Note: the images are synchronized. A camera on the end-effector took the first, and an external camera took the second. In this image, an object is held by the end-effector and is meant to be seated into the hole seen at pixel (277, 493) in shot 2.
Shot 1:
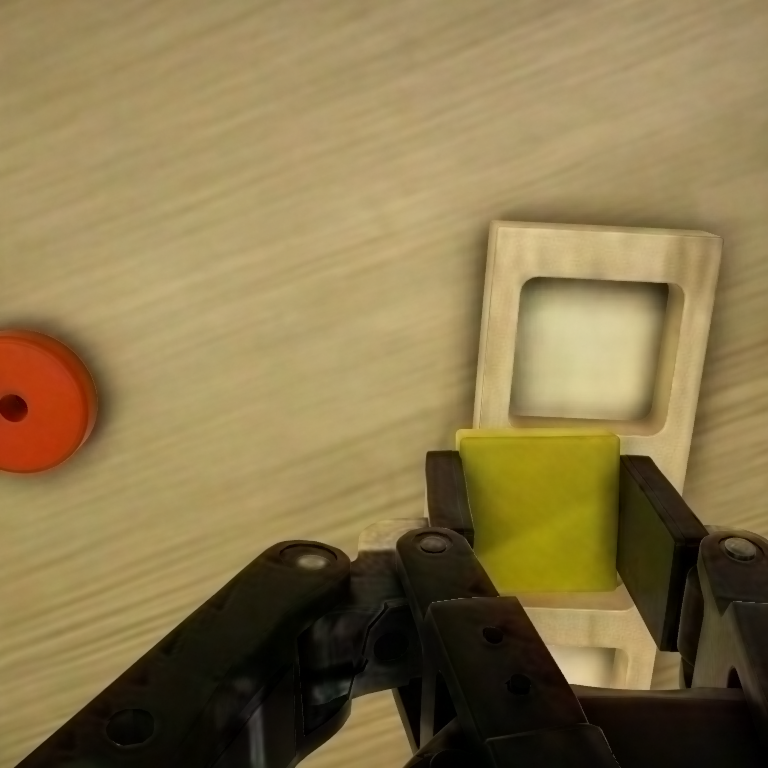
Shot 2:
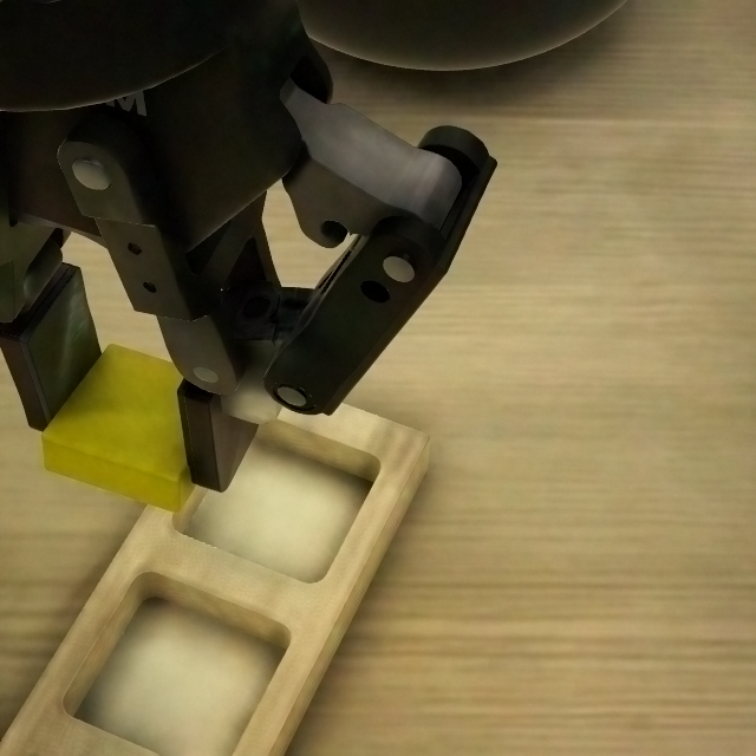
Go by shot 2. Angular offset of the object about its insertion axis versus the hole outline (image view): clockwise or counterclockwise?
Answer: counterclockwise

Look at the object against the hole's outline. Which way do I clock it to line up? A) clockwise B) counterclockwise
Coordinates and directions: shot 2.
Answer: A

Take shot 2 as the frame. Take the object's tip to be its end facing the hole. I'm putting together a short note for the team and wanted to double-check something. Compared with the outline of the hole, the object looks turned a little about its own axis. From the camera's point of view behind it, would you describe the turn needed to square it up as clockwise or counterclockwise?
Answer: Clockwise

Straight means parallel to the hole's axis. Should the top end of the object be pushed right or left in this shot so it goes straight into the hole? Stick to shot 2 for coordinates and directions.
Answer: Left.

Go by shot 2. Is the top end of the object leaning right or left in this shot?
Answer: Right.

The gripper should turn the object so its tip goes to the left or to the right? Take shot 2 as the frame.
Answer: So the tip goes to the right.

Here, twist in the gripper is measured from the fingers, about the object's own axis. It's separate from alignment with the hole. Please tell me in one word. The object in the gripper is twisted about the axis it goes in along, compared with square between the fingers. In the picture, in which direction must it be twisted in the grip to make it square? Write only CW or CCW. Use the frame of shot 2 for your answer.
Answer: CW

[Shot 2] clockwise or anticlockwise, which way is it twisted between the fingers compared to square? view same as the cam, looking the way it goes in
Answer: anticlockwise

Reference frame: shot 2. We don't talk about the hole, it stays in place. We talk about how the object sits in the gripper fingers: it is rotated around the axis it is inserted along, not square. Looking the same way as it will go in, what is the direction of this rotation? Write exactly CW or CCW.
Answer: CCW

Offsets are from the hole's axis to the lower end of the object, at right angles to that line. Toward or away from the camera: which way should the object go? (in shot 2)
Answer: Away from the camera

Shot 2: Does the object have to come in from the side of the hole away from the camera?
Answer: No

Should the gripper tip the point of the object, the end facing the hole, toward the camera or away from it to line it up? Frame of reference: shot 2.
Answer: Away from it

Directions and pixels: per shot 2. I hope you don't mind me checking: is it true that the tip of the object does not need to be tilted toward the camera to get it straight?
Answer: Yes

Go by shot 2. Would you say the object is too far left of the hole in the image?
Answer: Yes

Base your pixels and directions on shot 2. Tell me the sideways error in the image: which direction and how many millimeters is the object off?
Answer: Left, 28.8 mm

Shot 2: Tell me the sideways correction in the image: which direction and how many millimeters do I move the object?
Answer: Right, 28.8 mm
